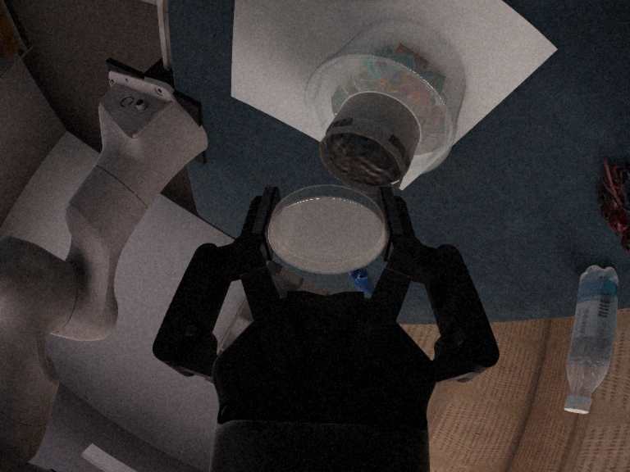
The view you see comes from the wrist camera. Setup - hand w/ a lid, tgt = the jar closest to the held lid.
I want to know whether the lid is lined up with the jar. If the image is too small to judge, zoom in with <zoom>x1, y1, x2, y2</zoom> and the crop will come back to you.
<zoom>210, 100, 450, 340</zoom>
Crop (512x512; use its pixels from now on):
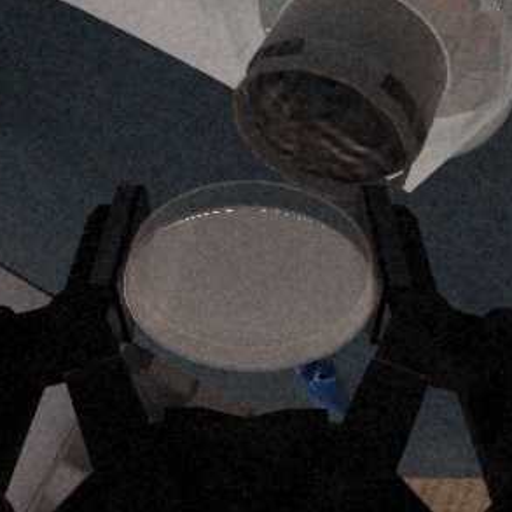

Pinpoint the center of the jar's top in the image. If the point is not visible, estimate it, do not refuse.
(318, 139)

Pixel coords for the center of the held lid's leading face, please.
(250, 276)

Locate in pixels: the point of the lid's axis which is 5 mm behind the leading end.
(250, 292)

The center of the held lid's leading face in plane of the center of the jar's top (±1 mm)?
no

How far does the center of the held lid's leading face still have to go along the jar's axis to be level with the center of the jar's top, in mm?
43.6 mm

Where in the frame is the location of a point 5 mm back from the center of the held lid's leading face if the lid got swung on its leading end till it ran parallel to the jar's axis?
(241, 293)

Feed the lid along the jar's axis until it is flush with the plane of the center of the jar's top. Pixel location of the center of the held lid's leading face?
(318, 144)

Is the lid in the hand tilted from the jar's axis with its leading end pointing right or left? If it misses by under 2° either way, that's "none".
left

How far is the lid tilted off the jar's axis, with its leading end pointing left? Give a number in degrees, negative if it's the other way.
19

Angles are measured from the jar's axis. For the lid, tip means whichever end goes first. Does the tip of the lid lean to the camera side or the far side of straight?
It leans to the far side, by 22°.

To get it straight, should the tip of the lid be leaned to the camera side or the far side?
Lean it 22° to the camera side.

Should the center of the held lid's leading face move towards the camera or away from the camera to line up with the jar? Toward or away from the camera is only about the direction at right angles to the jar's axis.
towards

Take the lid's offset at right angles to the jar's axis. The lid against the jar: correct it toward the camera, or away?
toward the camera

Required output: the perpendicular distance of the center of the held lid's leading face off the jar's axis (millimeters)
2.2 mm
